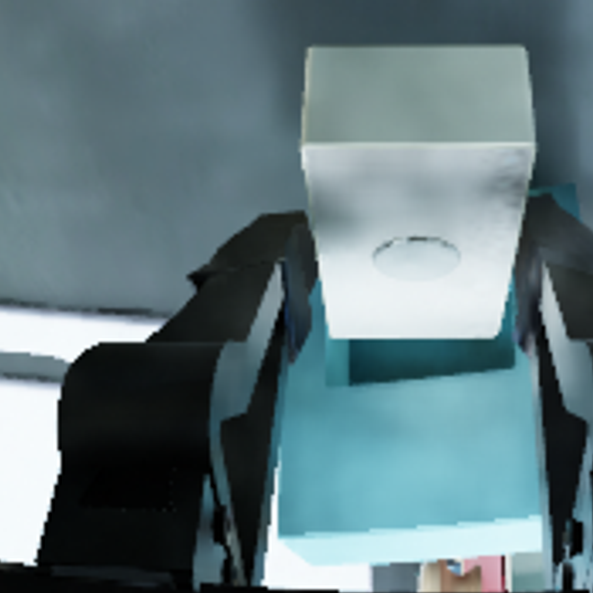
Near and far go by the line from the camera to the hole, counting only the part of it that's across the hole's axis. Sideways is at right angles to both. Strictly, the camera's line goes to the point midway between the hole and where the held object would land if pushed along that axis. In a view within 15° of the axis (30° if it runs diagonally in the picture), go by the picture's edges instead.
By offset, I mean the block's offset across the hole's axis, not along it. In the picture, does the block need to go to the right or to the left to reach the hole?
It needs to go to the left.
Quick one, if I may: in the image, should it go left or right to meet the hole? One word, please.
left
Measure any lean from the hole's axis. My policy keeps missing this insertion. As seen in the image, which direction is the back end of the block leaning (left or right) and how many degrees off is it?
Right, 11 degrees
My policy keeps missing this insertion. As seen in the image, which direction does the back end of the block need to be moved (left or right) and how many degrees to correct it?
Left, 11 degrees
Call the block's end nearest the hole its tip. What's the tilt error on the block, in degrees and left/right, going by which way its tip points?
11° left
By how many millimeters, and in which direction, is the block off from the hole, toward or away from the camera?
3.0 mm away from the camera
